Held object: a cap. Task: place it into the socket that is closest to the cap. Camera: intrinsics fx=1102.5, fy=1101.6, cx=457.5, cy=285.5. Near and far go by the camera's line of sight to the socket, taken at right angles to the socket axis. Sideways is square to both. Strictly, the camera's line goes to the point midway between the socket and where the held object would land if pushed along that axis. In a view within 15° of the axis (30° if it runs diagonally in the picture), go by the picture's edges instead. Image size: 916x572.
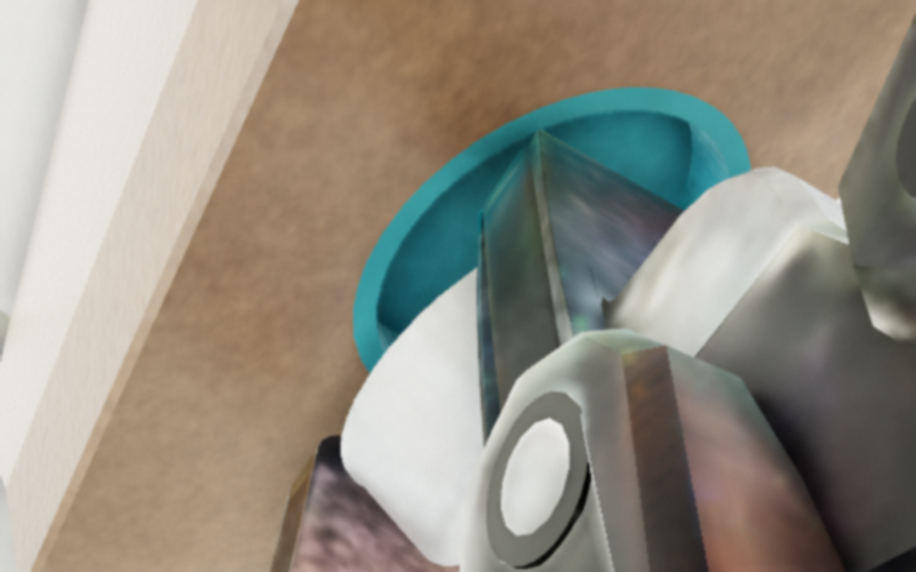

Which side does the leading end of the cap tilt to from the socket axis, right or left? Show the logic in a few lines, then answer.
Leading end at (479, 361)
10 mm back along its center line: (560, 450)
If it were straight, that would be at (529, 459)
The difference has a component of 29.8 px right
At about 13.17 px/mm, that's 29.8 / 13.17 = 2.3 mm
Its rear end leans asin(2.3 / 10) = 13° that way, so its leading end points left
So: Left
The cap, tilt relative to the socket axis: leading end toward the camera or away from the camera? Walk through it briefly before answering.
If it were straight, the cap would be seen about 56° from end-on
It's seen about 67° from end-on
Its rear end leans 67 - 56 = 11° away from the camera, so its leading end points toward the camera
So: Toward
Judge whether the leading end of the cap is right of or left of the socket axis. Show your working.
Leading end at (479, 361), socket at (558, 269)
Gap along the axis ≈ 4.4 mm
Pushed straight in, it lands at (459, 322)
Its miss has a component of 111.5 px left
Scale that way ≈ 12.05 px/mm
Offset = 111.5 / 12.05 = 9.3 mm
So: Left
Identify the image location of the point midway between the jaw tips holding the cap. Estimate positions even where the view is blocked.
(510, 383)
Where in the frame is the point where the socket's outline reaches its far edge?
(601, 361)
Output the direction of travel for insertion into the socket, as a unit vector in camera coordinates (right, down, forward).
[-0.36, -0.70, 0.62]
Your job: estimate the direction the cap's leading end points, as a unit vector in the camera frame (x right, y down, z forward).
[-0.61, -0.66, 0.44]
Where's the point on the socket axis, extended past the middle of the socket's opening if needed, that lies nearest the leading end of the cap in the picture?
(580, 306)
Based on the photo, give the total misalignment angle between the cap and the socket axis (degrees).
17°
